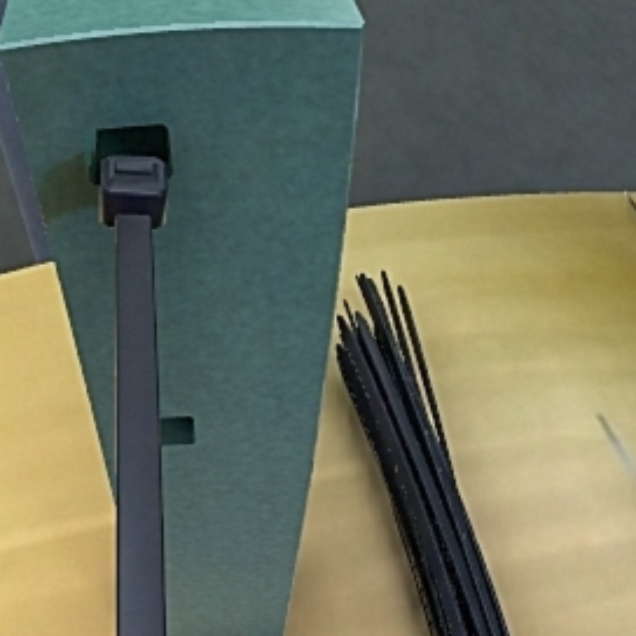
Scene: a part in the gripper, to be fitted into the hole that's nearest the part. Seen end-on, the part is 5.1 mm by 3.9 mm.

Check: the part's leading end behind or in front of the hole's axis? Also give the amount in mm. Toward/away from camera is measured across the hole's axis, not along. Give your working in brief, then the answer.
Leading end at (132, 172), hole at (127, 155)
Gap along the axis ≈ 2.5 mm
Pushed straight in, it lands at (132, 155)
Its miss has a component of 0.3 px away from the viewer
Scale that way ≈ 9.33 px/mm
Offset = 0.3 / 9.33 = 0.0 mm
Final answer: 0.0 mm
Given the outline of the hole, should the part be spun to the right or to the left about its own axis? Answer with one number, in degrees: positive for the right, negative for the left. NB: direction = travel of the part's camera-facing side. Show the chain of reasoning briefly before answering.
Across its leading end, its midline runs from (100, 171) to (164, 173)
Matched to the hole, that would run from (100, 175) to (164, 169)
So it's rolled about 10° to the right
Final answer: -10
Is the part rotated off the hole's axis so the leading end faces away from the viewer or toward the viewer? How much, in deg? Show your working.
Leading end at (132, 172)
30 mm back along its center line: (140, 477)
If it were straight, that would be at (135, 474)
The difference has a component of 3.7 px away from the viewer
At about 8.97 px/mm, that's 3.7 / 8.97 = 0.4 mm
Its tail end leans asin(0.4 / 30) = 1° that way, so its leading end points toward the viewer
Final answer: Toward, 1 deg
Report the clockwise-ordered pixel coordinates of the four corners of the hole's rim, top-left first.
(79, 131), (168, 123), (173, 178), (90, 185)
